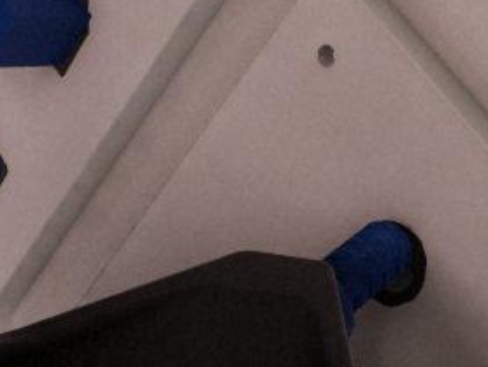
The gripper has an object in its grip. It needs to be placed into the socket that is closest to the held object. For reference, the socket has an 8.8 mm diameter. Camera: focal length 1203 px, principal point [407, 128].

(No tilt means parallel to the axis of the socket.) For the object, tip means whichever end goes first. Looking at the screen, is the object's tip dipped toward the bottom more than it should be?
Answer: No

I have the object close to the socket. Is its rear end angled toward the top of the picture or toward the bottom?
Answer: Bottom

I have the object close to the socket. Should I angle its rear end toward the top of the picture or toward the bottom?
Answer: Top

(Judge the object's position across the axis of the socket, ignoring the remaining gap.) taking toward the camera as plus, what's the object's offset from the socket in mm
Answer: +2.1 mm

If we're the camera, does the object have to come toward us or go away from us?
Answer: away from us

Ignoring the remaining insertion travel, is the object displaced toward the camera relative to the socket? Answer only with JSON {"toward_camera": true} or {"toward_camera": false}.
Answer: {"toward_camera": true}

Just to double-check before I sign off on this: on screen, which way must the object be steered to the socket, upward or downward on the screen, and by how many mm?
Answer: Downward, 2.5 mm

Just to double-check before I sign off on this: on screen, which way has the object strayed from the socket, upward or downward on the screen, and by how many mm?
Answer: Upward, 2.5 mm
